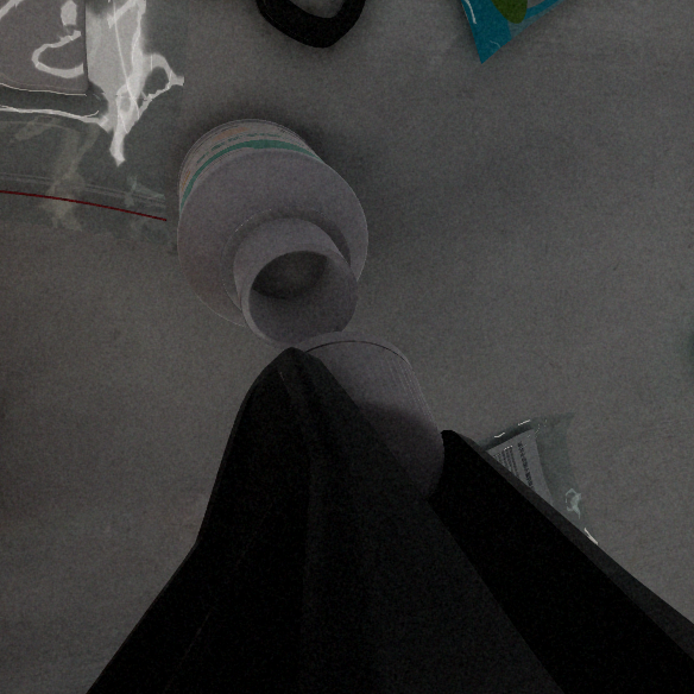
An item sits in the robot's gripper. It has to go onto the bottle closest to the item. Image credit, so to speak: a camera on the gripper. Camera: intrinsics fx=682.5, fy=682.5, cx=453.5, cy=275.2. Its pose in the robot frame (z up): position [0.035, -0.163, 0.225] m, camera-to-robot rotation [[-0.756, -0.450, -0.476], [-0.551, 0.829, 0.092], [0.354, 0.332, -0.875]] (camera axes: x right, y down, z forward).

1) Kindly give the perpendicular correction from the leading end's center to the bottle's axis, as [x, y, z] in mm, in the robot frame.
[8.1, -7.6, 0.0]
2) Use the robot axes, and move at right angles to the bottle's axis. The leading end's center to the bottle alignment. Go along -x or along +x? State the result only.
+x
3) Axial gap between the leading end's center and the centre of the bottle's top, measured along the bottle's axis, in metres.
0.022 m
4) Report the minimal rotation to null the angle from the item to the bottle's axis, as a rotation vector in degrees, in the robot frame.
[6, 1, 0]
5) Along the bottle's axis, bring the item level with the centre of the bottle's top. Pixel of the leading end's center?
[315, 346]
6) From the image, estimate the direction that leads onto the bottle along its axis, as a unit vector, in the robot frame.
[0.00, 0.00, -1.00]
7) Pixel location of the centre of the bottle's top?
[301, 298]
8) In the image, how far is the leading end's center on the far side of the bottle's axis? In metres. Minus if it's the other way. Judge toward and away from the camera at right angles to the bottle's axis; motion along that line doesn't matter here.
0.011
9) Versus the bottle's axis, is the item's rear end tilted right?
no
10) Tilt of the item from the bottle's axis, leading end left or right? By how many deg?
right, 4.0°
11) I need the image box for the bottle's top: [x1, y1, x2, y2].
[240, 242, 358, 351]
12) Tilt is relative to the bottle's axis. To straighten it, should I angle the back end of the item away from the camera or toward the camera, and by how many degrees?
Toward the camera, 4.7 degrees
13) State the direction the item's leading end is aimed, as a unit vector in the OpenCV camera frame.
[-0.31, -0.43, 0.85]
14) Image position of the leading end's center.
[338, 400]
